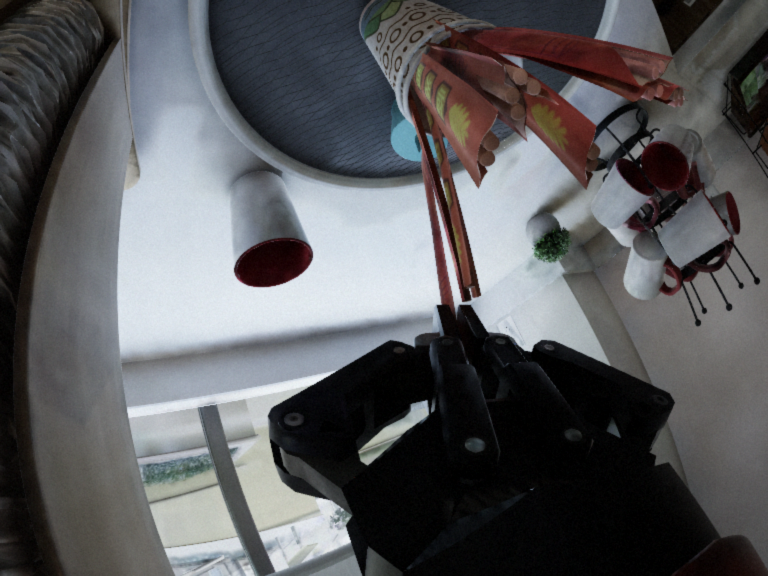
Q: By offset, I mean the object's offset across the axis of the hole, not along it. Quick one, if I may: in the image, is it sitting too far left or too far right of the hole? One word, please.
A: right

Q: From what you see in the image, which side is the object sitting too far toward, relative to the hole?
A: The right

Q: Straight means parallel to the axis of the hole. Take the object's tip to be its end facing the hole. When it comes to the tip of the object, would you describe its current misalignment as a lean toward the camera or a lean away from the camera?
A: Away

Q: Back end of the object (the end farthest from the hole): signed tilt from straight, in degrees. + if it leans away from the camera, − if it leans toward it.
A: -13°

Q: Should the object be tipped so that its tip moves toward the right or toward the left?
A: Its tip should move toward the right.

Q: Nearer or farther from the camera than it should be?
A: farther

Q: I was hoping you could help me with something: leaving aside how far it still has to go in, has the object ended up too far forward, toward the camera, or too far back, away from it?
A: back
